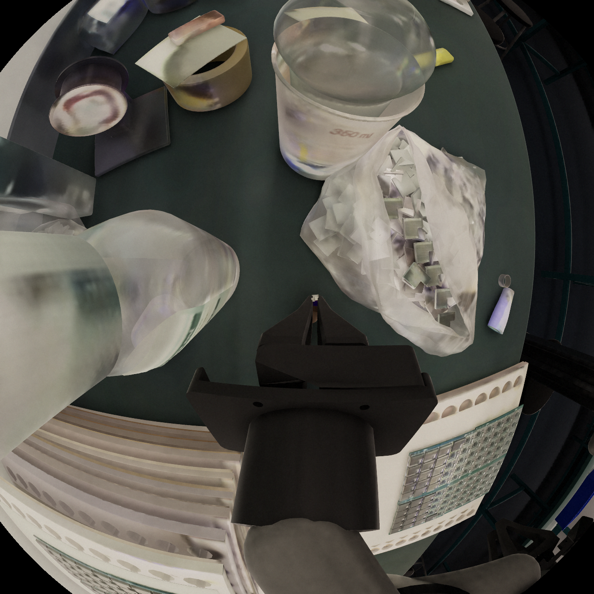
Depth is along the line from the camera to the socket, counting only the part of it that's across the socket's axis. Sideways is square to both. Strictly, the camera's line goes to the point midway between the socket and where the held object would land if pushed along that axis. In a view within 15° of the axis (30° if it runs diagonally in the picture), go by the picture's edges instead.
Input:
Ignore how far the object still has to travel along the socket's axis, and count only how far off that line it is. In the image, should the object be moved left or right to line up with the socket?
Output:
Right
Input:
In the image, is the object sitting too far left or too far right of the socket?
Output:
Left
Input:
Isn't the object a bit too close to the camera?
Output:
No
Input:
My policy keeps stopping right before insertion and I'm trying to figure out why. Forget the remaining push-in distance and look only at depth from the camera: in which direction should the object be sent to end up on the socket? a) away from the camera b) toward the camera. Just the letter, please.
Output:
b
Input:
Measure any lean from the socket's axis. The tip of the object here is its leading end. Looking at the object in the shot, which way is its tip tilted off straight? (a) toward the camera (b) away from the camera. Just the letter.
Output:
b
